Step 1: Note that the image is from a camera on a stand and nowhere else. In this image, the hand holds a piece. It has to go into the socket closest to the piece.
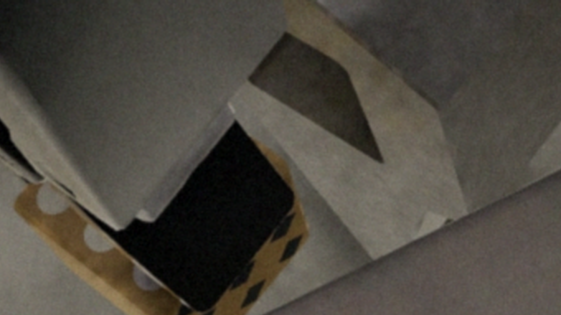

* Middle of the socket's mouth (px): (290, 74)
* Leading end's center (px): (231, 147)
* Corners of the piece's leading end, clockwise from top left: (138, 53), (292, 161), (315, 233), (181, 136)
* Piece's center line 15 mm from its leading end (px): (168, 222)
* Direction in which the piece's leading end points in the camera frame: [0.63, -0.76, 0.14]
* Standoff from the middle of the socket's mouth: 15.6 mm
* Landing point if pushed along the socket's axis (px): (294, 71)
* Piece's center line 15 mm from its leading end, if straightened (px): (169, 223)

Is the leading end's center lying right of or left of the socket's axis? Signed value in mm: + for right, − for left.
+0.3

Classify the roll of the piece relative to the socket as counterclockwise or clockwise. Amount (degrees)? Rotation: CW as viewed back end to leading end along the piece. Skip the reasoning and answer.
Clockwise, 8°

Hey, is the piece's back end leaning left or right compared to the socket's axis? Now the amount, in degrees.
Left, 1°
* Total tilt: 1°
